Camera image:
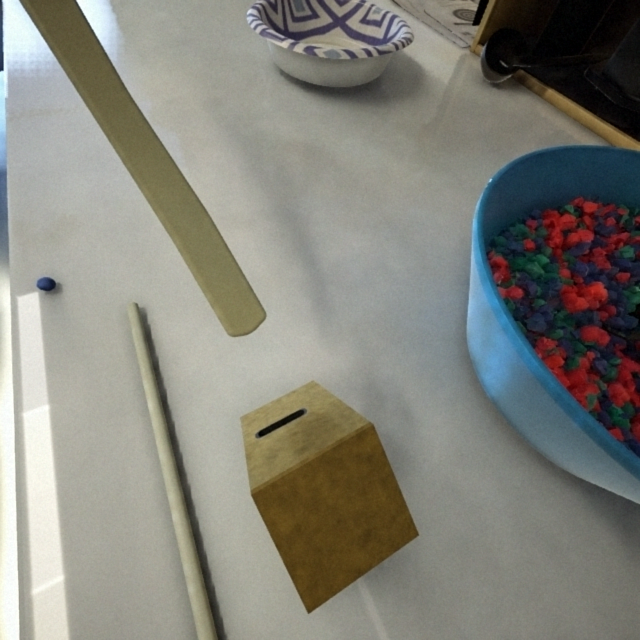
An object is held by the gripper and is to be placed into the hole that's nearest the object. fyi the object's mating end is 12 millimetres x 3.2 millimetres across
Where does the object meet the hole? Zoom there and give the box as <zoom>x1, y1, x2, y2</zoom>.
<zoom>100, 180, 410, 490</zoom>
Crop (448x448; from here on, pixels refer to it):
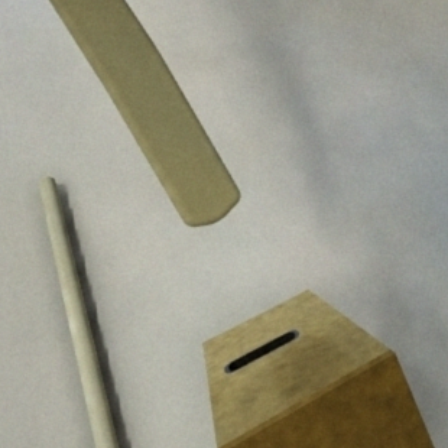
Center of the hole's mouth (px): (262, 350)
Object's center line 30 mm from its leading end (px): (137, 69)
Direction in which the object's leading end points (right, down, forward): [0.41, 0.87, 0.30]
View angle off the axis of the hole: 69°
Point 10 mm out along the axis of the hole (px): (240, 303)
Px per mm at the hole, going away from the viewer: 1.9
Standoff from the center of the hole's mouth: 25.4 mm
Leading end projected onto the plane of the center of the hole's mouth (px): (272, 338)
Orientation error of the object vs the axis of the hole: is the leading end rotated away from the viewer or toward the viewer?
Away
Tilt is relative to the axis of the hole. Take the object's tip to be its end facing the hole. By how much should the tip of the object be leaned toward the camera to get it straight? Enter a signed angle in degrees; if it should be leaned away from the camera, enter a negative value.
9°
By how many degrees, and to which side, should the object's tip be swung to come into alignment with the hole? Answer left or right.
5 degrees, left
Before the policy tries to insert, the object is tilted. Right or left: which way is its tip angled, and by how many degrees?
Right, 5 degrees
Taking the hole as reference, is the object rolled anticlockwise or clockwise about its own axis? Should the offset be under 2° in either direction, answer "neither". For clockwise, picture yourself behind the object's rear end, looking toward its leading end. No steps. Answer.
Anticlockwise
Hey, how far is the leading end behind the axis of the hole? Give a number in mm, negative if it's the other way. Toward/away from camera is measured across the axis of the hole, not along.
3.5
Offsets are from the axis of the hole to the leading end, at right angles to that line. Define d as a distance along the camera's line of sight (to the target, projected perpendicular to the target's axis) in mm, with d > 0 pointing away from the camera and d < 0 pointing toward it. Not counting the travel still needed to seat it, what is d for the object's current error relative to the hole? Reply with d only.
3.5
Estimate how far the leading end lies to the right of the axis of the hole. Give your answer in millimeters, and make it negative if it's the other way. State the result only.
2.8
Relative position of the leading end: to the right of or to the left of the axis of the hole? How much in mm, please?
Right, 2.8 mm
